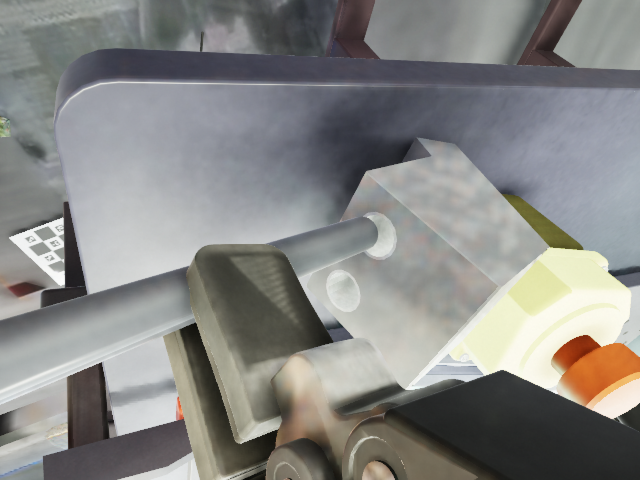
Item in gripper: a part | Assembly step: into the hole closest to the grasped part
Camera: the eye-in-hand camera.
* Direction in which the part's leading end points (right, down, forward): [0.56, -0.19, 0.80]
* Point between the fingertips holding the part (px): (219, 280)

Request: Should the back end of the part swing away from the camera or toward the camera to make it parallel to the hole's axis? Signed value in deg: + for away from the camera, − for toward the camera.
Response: 8

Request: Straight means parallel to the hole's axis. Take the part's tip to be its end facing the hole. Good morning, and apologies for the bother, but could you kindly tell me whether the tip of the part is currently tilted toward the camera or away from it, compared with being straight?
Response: Away
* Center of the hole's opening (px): (376, 236)
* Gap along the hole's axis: 5.0 mm

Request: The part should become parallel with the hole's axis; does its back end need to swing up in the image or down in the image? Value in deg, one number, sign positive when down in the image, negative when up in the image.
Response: 1
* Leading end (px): (365, 232)
